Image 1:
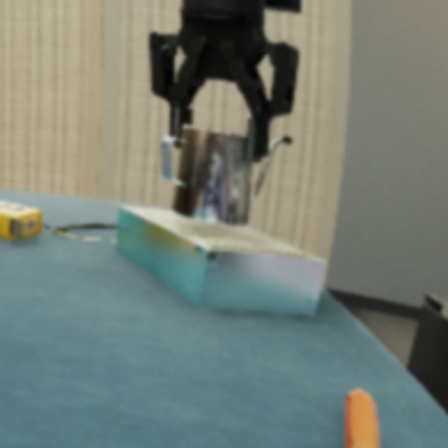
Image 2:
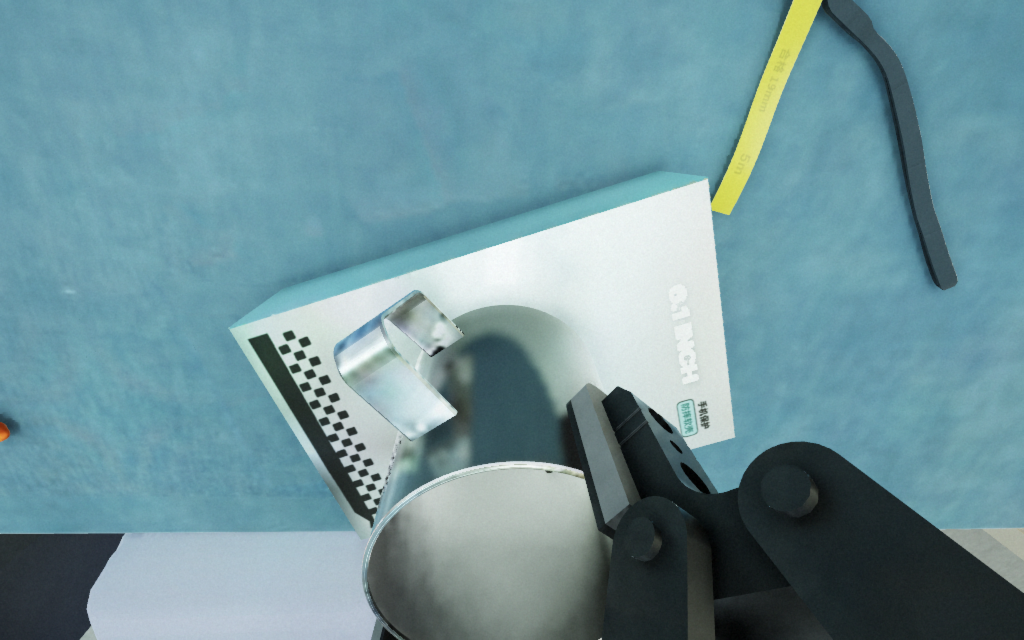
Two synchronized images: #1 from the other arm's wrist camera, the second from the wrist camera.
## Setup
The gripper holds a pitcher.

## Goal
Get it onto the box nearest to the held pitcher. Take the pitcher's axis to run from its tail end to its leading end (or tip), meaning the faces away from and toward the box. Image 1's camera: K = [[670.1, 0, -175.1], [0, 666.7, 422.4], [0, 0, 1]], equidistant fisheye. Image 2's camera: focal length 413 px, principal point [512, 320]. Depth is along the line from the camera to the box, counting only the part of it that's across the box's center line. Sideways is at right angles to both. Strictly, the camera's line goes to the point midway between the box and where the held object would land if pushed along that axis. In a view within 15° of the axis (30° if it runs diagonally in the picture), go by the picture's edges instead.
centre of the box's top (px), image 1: [215, 229]
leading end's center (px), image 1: [210, 217]
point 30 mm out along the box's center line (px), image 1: [219, 196]
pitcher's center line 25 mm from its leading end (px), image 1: [213, 190]
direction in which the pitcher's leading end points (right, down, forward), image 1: [0.03, 0.88, 0.47]
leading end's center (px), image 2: [505, 387]
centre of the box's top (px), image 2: [506, 388]
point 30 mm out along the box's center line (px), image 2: [510, 433]
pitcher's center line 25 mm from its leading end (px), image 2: [507, 427]
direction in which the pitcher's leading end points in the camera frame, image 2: [-0.04, -0.39, 0.92]
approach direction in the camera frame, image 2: [-0.06, -0.38, 0.92]
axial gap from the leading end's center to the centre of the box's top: 10 mm
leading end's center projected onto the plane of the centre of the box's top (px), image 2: [504, 374]
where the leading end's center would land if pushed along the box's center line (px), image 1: [208, 228]
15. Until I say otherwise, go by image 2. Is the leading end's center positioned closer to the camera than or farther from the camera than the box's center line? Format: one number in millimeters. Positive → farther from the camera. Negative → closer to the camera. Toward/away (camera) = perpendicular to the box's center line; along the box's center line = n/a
-7
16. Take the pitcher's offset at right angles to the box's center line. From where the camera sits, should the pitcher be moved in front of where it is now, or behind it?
behind
